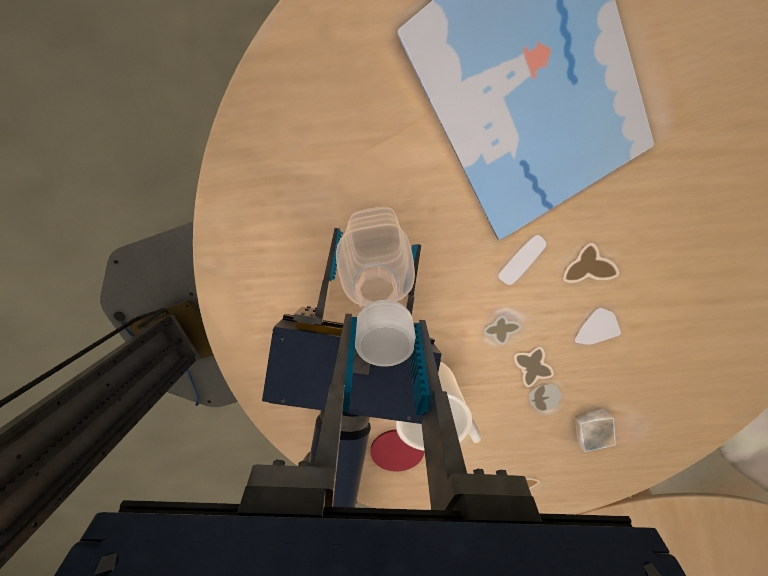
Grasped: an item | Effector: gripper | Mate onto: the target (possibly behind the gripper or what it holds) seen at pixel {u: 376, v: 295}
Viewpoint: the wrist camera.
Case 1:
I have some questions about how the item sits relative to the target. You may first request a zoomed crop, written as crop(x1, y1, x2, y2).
crop(300, 250, 430, 380)
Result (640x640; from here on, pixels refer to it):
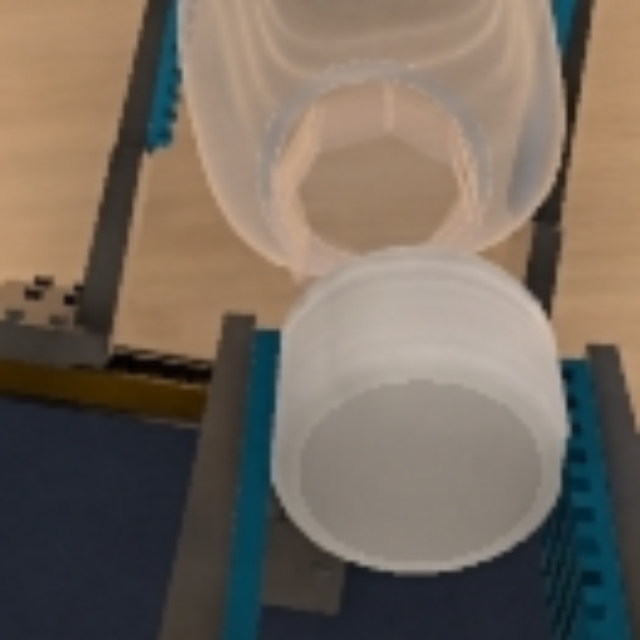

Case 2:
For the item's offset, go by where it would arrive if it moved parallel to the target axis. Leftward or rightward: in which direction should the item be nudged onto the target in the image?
Leftward

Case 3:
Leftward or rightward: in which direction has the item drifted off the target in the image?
Rightward

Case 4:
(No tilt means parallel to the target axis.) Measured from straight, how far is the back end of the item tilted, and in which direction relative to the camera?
11.4°, away from the camera

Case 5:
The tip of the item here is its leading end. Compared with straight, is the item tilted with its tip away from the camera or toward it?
It's tilted with its tip toward the camera.

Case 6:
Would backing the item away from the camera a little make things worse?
Yes

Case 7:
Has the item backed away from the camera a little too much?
Yes

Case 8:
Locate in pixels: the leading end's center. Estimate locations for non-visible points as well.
(415, 348)

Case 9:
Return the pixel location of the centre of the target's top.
(377, 224)

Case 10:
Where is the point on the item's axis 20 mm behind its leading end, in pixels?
(419, 464)

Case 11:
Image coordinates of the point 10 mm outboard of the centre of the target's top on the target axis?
(378, 255)

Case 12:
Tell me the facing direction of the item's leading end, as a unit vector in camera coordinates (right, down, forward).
[-0.02, -0.53, 0.85]

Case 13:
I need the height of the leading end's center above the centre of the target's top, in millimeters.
19.8 mm
